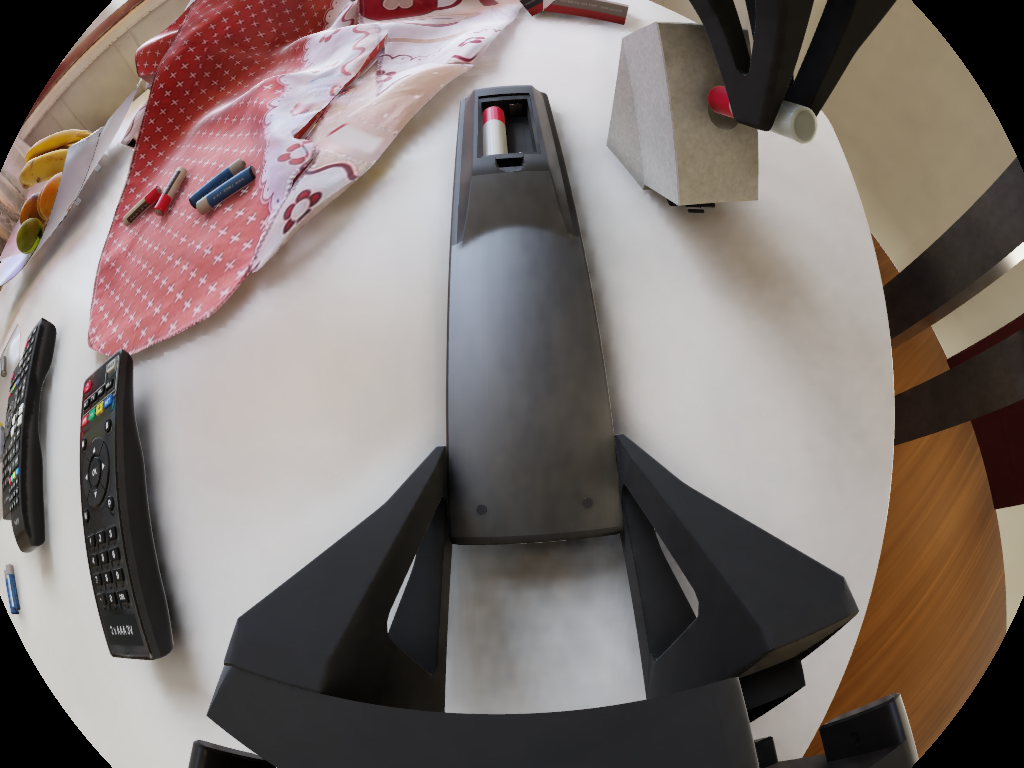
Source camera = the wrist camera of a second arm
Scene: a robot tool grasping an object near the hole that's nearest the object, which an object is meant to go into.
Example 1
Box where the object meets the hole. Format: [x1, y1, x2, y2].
[680, 40, 780, 140]
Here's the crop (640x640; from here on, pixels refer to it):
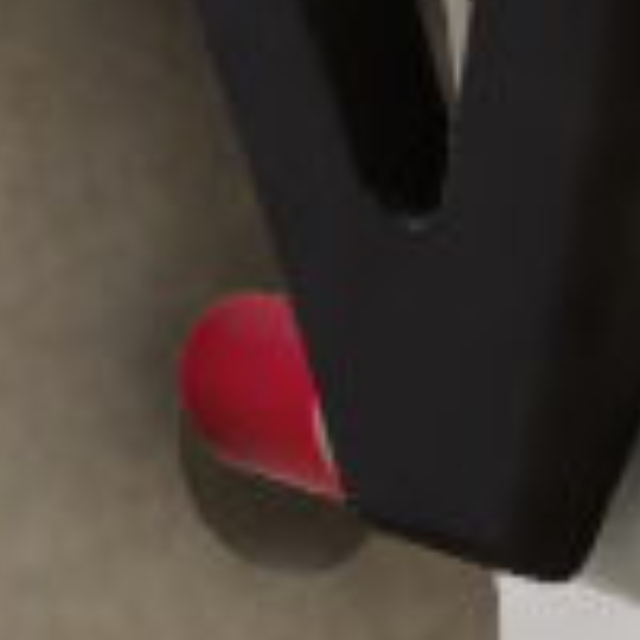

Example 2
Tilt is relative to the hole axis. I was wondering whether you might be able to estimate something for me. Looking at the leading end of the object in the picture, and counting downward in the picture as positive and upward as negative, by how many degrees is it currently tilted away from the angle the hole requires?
-5.5°

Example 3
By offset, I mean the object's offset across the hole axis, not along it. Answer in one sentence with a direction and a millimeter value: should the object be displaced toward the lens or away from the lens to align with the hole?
It should be displaced 3.2 mm away from the lens.

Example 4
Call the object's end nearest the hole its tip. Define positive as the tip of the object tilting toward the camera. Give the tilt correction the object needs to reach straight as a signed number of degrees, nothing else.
-2.2

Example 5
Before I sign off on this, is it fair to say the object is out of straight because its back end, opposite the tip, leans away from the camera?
Yes

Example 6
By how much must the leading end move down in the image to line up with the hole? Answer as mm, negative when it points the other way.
+4.3

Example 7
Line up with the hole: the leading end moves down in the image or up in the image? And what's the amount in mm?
down, 4.3 mm
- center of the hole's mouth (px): (286, 456)
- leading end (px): (243, 379)
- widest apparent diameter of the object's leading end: 175 px
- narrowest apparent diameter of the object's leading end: 151 px
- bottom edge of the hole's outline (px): (289, 575)
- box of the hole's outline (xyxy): [178, 338, 390, 575]
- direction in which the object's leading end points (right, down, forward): [-0.08, -0.71, 0.70]
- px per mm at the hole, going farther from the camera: 15.4

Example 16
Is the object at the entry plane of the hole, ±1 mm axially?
yes
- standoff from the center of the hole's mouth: 0.9 mm
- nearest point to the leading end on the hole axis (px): (295, 457)
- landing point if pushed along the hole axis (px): (235, 378)
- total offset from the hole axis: 5.3 mm
